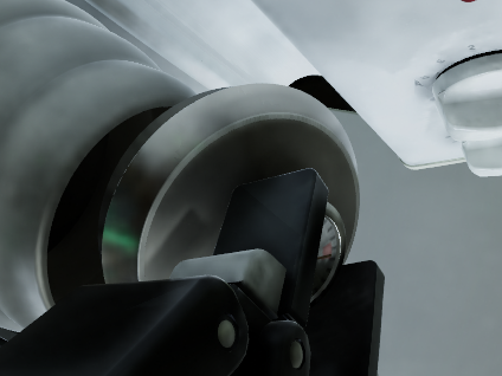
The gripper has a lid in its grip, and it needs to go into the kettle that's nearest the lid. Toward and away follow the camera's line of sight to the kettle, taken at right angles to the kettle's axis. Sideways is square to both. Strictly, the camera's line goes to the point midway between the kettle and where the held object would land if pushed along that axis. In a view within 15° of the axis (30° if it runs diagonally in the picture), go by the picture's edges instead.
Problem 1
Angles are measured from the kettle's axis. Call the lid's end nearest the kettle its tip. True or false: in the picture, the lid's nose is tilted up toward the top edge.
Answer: True

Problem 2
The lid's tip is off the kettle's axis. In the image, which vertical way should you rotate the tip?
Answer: Down

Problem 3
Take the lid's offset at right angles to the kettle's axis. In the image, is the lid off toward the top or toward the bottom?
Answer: Top

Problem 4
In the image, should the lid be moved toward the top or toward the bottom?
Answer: Bottom

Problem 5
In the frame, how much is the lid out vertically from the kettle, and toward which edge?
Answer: 11.9 mm, toward the top edge

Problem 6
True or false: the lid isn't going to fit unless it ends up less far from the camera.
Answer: True

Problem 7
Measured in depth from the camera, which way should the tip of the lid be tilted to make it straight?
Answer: Toward the camera

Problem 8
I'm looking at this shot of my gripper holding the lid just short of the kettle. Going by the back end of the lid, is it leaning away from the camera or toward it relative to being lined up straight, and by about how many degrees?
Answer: Toward the camera, 20°

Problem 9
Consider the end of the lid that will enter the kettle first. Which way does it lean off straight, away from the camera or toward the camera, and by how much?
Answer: Away from the camera, 20°
